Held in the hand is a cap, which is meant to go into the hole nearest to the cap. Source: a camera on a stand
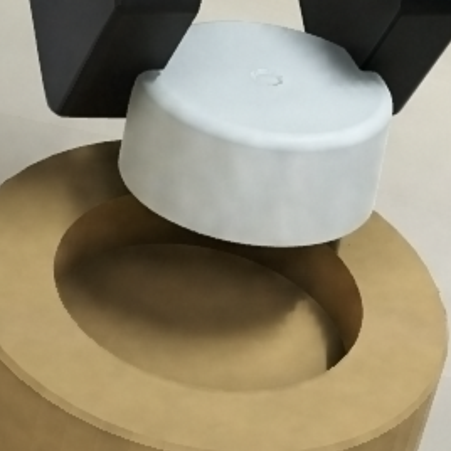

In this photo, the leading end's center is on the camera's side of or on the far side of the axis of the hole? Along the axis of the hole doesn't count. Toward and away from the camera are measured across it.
far side
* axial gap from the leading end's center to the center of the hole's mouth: 5.4 mm
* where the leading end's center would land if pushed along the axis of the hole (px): (234, 230)
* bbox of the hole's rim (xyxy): [53, 189, 362, 391]
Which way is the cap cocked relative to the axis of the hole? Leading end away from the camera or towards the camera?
towards
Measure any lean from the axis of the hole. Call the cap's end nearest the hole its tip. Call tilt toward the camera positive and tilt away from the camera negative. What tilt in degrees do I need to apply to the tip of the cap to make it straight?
-8°
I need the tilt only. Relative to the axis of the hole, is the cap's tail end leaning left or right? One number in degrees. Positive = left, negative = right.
3
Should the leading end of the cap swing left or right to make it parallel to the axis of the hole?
left
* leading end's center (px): (247, 180)
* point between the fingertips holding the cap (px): (264, 61)
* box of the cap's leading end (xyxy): [118, 117, 374, 247]
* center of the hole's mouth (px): (210, 287)
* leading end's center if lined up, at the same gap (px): (222, 237)
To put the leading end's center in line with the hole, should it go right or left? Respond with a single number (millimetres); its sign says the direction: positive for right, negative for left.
-0.8
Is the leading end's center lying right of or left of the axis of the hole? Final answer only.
right
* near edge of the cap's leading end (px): (230, 242)
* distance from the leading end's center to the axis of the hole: 8.5 mm
